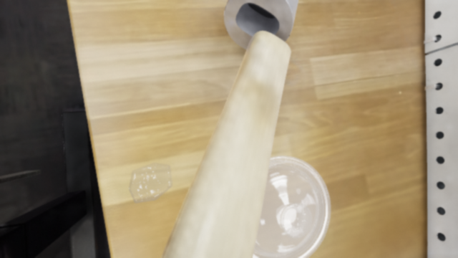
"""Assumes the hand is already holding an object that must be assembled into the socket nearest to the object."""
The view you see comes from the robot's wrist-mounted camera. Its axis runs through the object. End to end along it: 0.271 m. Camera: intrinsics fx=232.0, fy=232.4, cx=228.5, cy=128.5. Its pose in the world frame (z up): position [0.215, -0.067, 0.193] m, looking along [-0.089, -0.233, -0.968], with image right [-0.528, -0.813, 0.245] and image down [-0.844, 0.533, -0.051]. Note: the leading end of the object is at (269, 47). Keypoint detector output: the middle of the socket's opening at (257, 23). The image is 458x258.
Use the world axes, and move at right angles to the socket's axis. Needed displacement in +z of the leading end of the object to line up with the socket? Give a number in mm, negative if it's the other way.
4.3
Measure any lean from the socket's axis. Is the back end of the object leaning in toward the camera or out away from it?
toward
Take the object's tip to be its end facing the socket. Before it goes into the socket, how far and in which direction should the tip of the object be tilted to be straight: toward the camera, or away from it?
4° toward the camera
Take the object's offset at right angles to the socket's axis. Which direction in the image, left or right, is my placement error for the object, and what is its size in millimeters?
Right, 12.7 mm
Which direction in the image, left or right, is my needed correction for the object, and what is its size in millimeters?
Left, 12.7 mm
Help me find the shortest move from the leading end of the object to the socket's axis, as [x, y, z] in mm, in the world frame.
[13.3, 6.0, 4.3]
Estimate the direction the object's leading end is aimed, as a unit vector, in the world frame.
[0.44, -0.76, -0.48]
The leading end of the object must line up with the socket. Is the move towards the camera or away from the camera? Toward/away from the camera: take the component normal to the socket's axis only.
towards
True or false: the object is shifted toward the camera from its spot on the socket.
False
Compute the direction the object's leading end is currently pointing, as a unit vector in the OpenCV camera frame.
[0.27, -0.75, 0.60]
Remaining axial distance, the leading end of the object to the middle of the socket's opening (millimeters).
8.7 mm
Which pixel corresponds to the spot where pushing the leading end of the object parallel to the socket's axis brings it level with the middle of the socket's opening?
(272, 39)
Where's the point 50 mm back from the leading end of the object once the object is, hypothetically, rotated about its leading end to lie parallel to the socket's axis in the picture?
(253, 104)
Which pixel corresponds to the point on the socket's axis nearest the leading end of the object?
(254, 30)
